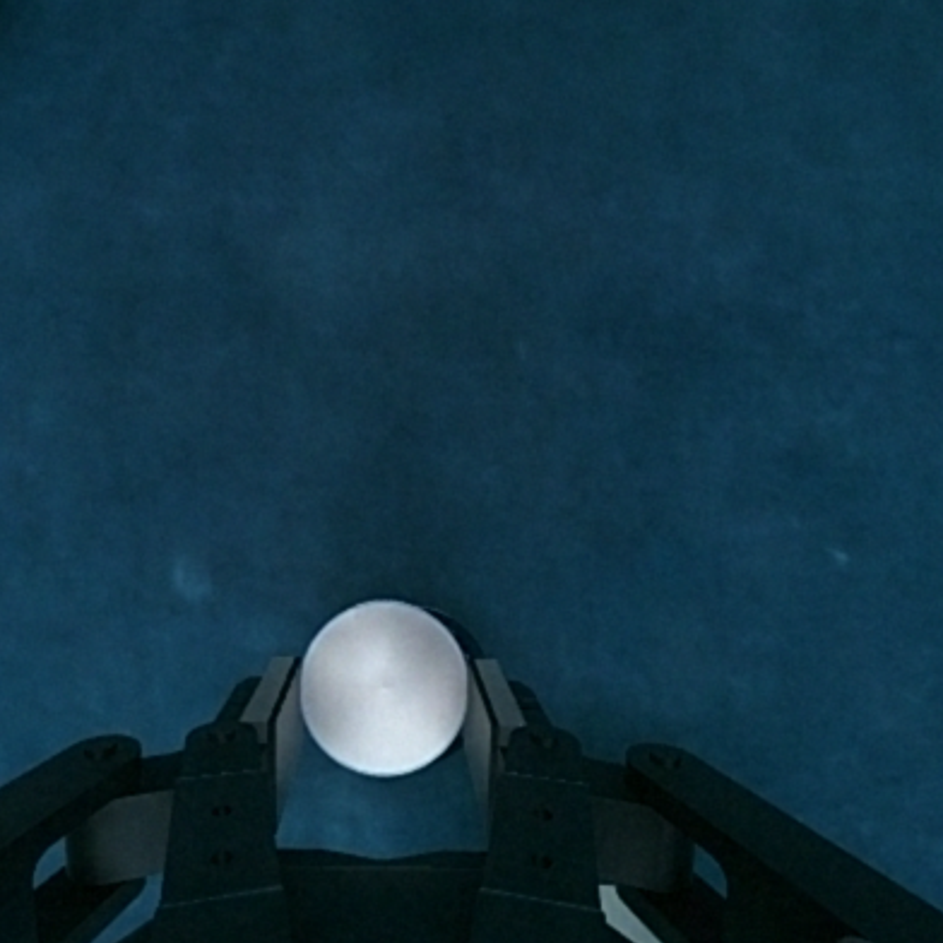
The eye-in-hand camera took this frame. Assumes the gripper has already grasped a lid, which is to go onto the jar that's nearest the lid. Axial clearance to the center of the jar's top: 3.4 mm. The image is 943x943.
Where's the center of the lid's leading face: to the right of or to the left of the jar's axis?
left
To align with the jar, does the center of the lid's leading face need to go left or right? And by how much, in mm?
right, 8.1 mm
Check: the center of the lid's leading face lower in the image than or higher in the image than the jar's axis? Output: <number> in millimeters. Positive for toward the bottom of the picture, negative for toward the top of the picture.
-3.5
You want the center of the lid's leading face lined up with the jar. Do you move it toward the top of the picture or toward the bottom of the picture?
down
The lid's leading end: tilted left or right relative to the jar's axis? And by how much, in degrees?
left, 1°
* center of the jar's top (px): (416, 692)
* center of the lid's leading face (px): (384, 680)
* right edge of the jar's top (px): (487, 692)
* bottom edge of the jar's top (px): (416, 765)
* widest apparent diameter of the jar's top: 144 px
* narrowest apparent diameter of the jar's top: 140 px
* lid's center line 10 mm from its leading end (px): (384, 686)
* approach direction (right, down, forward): [0.00, 0.08, 1.00]
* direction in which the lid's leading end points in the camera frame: [-0.01, 0.09, 1.00]
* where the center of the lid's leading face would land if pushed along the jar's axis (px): (384, 678)
